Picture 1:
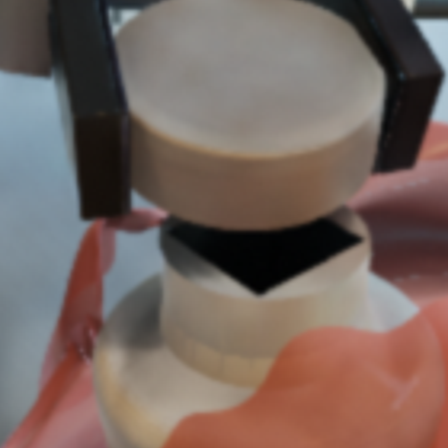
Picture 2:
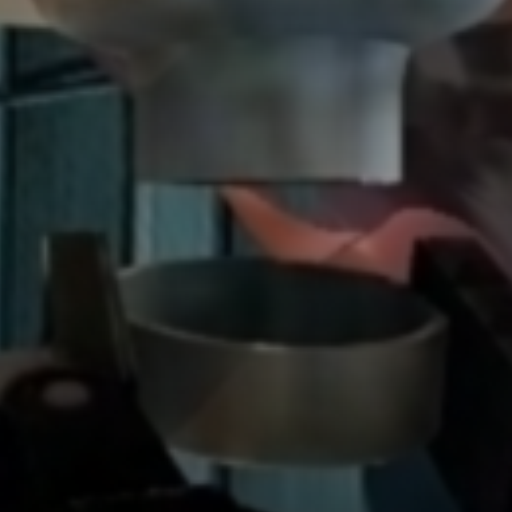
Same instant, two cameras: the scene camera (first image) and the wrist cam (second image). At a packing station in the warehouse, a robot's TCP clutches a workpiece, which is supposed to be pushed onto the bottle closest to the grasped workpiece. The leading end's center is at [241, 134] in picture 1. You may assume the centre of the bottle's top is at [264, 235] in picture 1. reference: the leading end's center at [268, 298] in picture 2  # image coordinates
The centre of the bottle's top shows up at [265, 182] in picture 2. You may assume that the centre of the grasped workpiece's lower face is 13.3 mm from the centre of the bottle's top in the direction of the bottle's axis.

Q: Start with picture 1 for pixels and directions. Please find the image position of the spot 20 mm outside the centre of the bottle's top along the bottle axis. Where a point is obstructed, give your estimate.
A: [264, 111]
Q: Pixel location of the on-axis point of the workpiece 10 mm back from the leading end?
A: [244, 78]
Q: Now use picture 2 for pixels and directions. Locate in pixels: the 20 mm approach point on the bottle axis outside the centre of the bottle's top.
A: [266, 351]
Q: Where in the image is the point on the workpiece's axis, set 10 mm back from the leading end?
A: [263, 382]
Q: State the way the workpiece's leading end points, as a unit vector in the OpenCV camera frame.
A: [0.02, -0.98, -0.20]
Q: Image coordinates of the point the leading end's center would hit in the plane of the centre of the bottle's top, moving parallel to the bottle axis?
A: [268, 181]
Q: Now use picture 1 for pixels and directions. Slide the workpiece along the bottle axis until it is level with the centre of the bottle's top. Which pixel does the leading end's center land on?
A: [243, 212]
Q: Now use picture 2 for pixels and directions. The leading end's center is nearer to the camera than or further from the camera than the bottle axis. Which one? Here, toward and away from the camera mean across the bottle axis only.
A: Nearer
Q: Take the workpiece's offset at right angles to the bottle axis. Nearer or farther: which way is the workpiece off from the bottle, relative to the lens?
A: Nearer
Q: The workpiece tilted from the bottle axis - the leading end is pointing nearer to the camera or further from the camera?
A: Nearer
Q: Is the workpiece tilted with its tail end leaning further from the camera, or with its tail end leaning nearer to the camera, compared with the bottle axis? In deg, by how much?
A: Further, 12°
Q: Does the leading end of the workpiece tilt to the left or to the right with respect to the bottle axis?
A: Right
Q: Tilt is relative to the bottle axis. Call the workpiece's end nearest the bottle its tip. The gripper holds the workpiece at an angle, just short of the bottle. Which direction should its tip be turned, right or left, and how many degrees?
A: Left, 4 degrees
